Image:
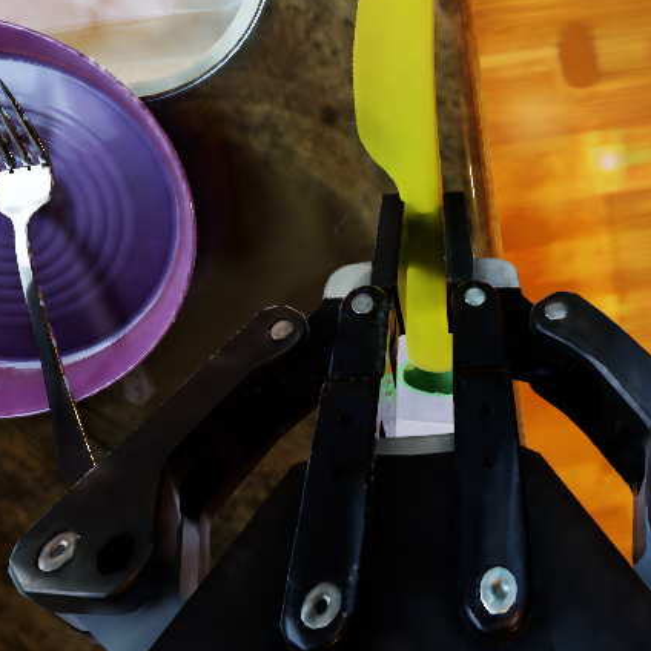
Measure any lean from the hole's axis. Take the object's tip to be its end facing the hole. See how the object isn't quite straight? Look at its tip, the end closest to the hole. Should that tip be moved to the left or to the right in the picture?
Left

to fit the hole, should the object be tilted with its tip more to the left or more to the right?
left

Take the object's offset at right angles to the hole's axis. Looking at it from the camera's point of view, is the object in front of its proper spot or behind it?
front

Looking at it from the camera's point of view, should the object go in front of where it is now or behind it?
behind
